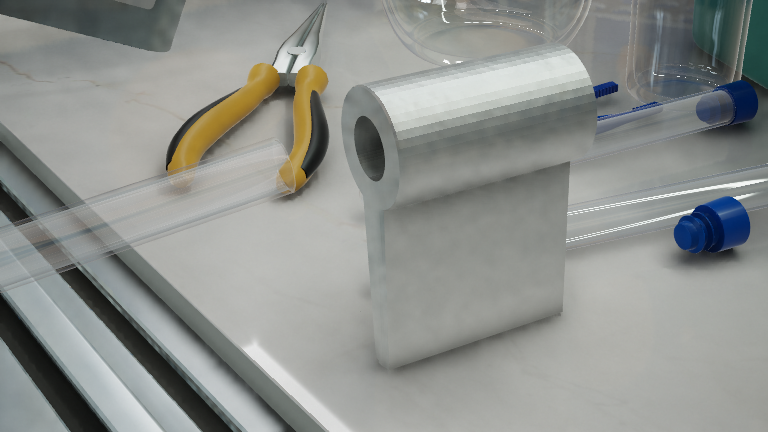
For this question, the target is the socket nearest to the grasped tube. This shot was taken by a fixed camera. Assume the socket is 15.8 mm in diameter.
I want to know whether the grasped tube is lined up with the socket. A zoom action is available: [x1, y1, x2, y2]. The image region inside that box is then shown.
[20, 0, 450, 430]
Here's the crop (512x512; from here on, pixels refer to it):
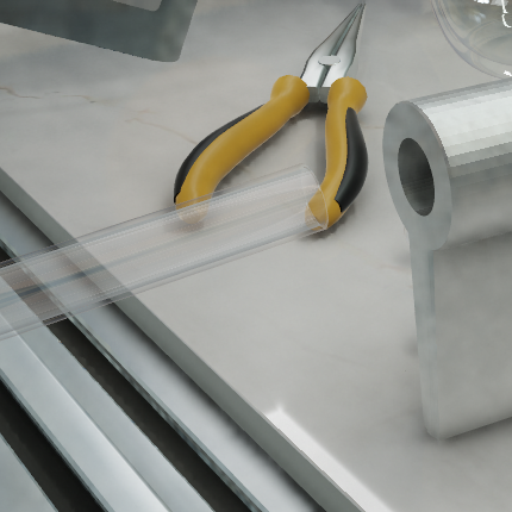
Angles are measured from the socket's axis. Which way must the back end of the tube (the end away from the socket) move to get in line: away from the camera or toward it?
Toward it
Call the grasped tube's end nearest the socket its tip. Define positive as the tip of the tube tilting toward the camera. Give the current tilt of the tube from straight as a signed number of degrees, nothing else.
4
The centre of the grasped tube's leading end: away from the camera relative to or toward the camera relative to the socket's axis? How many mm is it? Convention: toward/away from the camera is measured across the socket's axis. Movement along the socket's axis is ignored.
Away, 5.2 mm
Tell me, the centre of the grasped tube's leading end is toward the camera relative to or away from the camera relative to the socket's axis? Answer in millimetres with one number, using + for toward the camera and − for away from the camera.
-5.2
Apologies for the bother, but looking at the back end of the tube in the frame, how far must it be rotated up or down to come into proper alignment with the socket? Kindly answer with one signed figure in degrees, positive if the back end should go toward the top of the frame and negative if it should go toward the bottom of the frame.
+5°
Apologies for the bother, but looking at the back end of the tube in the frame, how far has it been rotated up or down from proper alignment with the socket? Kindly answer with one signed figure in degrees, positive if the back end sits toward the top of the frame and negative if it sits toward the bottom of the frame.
-5°
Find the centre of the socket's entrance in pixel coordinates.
(415, 177)
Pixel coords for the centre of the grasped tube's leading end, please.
(314, 196)
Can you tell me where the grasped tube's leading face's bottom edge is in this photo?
(325, 229)
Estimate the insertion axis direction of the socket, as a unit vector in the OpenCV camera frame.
[0.88, -0.24, 0.40]
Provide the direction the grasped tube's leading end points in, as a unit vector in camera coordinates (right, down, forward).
[0.89, -0.32, 0.33]
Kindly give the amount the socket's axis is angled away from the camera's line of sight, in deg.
66 deg
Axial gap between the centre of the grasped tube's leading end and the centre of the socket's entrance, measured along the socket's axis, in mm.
19.8 mm
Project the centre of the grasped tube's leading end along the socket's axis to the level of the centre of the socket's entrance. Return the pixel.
(404, 174)
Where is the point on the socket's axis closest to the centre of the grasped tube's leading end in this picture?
(324, 199)
